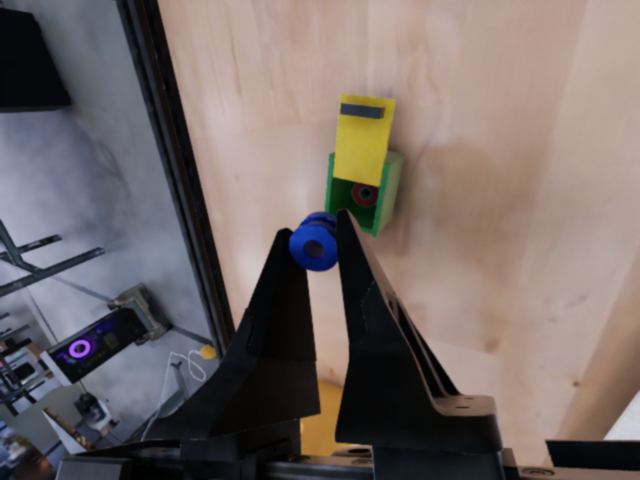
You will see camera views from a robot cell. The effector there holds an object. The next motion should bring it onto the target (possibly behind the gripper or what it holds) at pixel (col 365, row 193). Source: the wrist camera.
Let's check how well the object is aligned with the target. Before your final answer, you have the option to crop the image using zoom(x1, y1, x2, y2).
zoom(250, 130, 400, 280)
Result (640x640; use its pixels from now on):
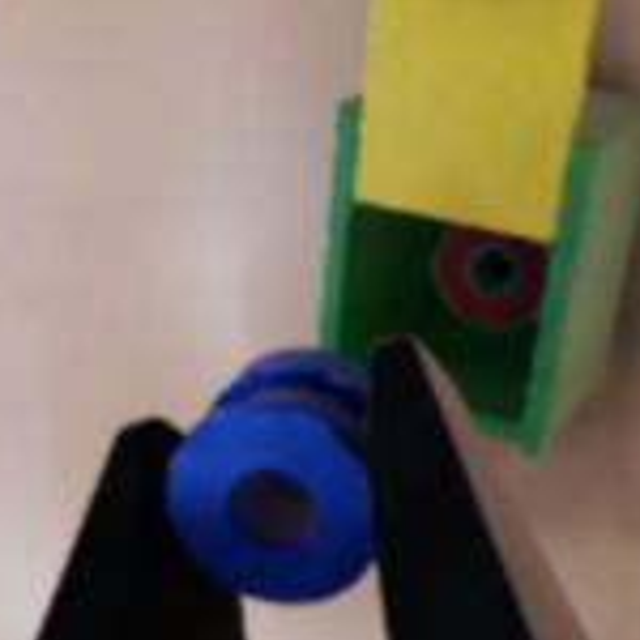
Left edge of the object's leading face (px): (216, 430)
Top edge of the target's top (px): (496, 206)
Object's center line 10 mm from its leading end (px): (284, 489)

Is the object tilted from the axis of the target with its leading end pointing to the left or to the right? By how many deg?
Left, 11 deg

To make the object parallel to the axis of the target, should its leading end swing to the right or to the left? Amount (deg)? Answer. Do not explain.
Right, 11 deg
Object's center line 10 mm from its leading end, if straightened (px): (265, 484)
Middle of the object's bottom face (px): (313, 442)

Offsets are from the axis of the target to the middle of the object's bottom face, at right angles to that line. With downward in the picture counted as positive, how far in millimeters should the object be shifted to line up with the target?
+3.7 mm

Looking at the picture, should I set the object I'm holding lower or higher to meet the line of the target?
lower
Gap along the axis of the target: 70.4 mm
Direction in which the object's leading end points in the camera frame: [0.27, -0.45, 0.85]
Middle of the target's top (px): (492, 271)
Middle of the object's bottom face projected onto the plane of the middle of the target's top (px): (532, 252)

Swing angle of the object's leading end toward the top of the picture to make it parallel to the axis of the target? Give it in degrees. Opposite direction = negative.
-1

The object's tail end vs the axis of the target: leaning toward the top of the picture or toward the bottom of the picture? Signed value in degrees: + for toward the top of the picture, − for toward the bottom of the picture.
-1
